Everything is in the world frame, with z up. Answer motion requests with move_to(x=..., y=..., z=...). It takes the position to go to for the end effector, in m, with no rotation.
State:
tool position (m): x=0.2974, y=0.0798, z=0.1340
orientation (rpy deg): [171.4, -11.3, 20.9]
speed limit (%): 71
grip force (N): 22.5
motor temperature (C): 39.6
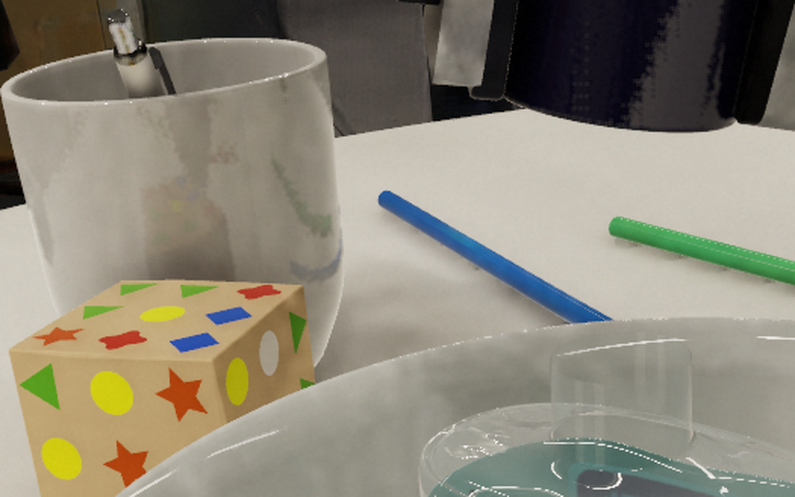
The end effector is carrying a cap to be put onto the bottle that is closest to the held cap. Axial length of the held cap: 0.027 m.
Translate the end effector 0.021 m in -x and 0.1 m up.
move_to(x=0.2764, y=0.0798, z=0.2340)

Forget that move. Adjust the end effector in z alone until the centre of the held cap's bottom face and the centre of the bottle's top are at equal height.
move_to(x=0.2974, y=0.0798, z=0.0982)
